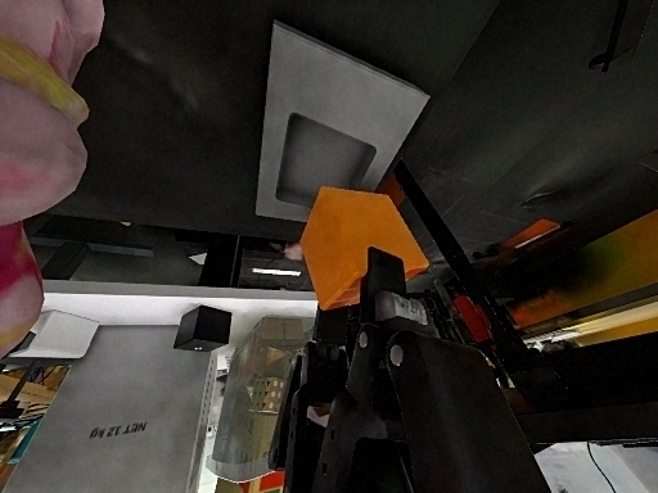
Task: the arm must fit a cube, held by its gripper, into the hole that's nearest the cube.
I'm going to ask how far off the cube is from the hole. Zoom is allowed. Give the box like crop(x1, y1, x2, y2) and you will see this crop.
crop(190, 70, 430, 310)
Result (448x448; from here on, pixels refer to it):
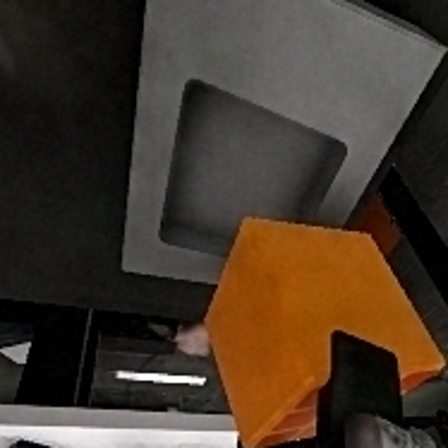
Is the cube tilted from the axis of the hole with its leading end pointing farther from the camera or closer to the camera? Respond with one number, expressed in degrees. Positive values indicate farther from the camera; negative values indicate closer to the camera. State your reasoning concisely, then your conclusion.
Leading end at (281, 277)
30 mm back along its center line: (309, 342)
If it were straight, that would be at (297, 337)
The difference has a component of 9.0 px farther from the camera
At about 1.64 px/mm, that's 9.0 / 1.64 = 5.5 mm
Its tail end leans asin(5.5 / 30) = 11° that way, so its leading end points closer to the camera
=> -11
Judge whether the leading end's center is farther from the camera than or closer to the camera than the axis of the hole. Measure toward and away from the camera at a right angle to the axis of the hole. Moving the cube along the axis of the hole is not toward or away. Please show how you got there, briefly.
Leading end at (281, 277), hole at (247, 197)
Gap along the axis ≈ 15.1 mm
Pushed straight in, it lands at (275, 252)
Its miss has a component of 60.4 px farther from the camera
Scale that way ≈ 2.12 px/mm
Offset = 60.4 / 2.12 = 28.5 mm
=> farther
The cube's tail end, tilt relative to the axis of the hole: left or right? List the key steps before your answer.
Leading end at (281, 277)
30 mm back along its center line: (309, 342)
If it were straight, that would be at (297, 337)
The difference has a component of 11.1 px right
At about 2.86 px/mm, that's 11.1 / 2.86 = 3.9 mm
Its tail end leans asin(3.9 / 30) = 7° that way, so its leading end points left
=> right
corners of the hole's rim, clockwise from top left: (185, 77), (357, 134), (286, 271), (155, 249)
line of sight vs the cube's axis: 56 deg
